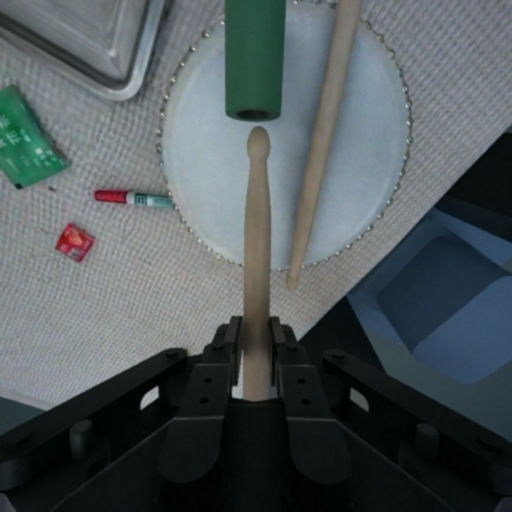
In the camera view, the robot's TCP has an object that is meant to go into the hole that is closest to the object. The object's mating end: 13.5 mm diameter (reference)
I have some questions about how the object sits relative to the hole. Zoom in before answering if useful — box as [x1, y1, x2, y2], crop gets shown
[210, 100, 330, 220]
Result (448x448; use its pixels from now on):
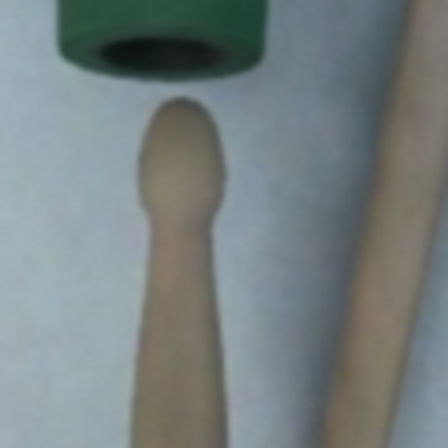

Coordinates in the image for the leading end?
(182, 101)

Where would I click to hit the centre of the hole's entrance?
(161, 56)

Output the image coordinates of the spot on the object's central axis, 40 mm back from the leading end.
(179, 372)

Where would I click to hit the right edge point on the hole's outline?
(223, 57)

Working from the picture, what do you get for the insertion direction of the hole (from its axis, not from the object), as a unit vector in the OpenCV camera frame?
[0.02, -0.96, -0.26]

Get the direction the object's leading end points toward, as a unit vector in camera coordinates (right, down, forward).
[0.01, -1.00, -0.06]

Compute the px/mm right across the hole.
6.8

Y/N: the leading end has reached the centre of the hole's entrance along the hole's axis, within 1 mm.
No

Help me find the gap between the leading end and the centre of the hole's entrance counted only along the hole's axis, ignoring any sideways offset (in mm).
6.0 mm

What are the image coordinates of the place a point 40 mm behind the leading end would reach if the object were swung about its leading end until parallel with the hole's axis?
(175, 375)

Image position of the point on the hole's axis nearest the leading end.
(160, 101)

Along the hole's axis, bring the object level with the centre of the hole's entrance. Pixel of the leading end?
(183, 56)

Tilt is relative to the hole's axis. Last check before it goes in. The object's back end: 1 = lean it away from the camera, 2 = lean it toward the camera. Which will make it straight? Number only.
1

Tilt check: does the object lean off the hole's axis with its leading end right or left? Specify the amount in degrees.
Left, 0.8 degrees
